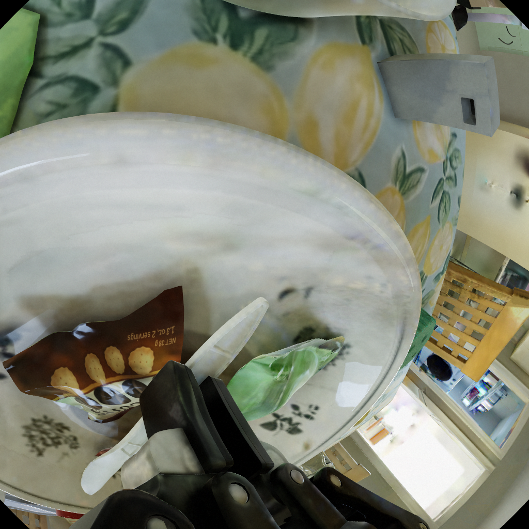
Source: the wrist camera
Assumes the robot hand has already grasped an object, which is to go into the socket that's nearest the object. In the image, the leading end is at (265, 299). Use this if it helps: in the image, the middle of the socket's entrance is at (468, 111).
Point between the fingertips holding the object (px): (185, 386)
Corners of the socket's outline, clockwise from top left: (460, 96), (473, 99), (476, 125), (463, 123)
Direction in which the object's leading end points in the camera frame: [0.66, -0.75, 0.05]
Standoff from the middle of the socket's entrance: 143.0 mm
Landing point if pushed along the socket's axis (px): (469, 111)
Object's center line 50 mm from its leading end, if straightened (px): (156, 388)
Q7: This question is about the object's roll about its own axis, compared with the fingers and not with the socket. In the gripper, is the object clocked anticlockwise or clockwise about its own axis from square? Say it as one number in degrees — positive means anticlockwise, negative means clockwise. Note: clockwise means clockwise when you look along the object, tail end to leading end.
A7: +1
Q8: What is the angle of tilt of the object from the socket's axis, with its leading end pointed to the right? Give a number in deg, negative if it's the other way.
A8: -8
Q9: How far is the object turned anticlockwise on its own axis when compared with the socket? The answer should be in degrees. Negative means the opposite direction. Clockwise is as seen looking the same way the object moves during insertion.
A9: +5
